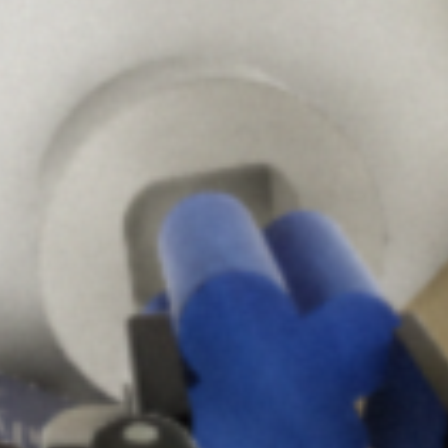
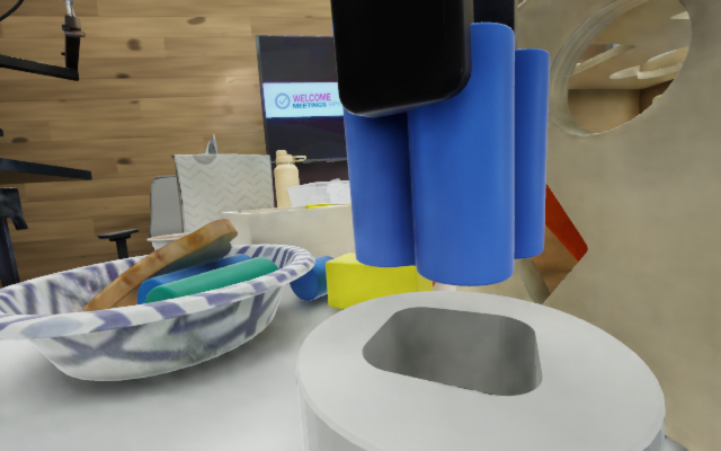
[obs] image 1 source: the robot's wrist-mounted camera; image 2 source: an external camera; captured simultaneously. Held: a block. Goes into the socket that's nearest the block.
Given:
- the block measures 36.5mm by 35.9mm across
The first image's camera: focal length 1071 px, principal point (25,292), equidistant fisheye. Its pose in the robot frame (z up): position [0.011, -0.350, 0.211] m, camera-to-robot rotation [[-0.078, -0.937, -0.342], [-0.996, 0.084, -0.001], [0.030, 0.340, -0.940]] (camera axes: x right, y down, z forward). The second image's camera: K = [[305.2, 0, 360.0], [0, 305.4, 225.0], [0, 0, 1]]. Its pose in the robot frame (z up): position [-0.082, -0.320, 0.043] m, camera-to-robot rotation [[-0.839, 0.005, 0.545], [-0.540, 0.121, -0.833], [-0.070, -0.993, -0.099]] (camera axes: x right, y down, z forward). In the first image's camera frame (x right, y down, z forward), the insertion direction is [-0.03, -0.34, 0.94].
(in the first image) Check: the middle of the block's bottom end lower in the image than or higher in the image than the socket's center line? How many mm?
higher, 0.3 mm
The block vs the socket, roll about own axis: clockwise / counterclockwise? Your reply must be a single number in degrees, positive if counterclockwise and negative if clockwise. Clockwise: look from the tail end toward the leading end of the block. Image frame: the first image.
-20
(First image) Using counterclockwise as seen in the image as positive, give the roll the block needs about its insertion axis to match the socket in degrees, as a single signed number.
20
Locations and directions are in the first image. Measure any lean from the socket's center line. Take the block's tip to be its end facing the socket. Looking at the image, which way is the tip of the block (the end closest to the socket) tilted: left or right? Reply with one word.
right
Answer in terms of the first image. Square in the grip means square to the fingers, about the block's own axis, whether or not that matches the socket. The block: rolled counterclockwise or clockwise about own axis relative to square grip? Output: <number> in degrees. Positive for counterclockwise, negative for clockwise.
-11
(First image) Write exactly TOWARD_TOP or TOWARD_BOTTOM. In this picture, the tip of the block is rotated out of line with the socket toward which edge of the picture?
TOWARD_TOP
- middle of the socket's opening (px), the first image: (217,259)
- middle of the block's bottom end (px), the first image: (242,293)
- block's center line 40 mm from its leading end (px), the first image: (279,392)
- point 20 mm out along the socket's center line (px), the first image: (238,293)
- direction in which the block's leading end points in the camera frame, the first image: [0.04, -0.37, 0.93]
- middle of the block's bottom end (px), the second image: (446,252)
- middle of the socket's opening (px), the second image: (450,338)
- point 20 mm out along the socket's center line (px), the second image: (446,257)
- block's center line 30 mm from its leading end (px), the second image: (441,121)
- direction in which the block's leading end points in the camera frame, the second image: [0.08, 0.98, 0.18]
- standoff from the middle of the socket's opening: 21.1 mm
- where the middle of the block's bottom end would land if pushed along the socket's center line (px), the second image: (449,337)
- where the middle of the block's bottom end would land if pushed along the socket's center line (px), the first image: (219,257)
